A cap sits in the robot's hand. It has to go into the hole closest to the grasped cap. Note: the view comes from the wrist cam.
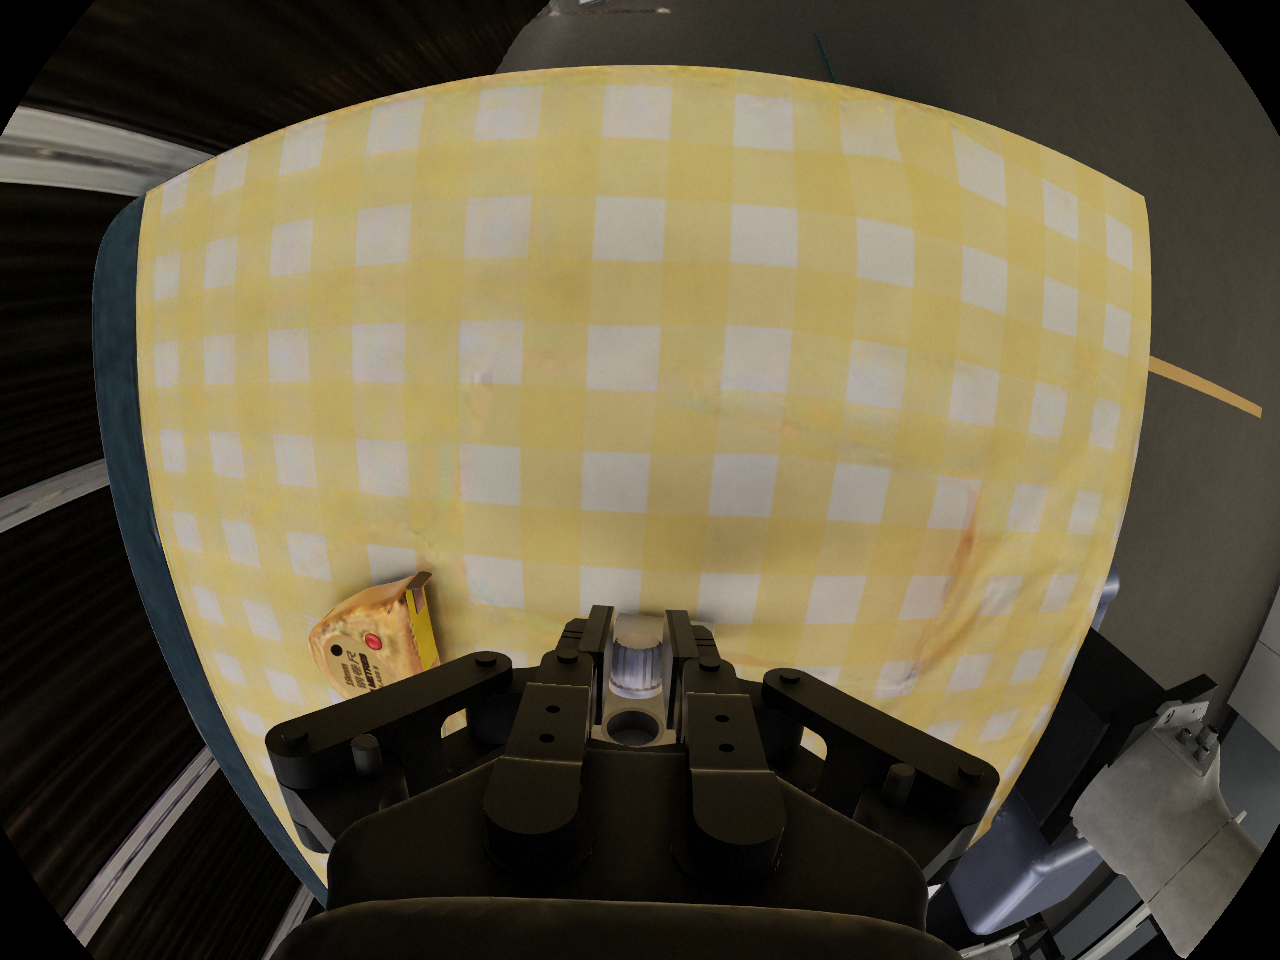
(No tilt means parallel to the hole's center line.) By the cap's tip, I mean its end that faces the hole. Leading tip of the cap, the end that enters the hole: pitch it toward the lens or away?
Away
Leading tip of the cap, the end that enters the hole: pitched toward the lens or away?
Toward the lens
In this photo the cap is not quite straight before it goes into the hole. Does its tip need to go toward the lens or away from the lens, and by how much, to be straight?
Away from the lens, 13°
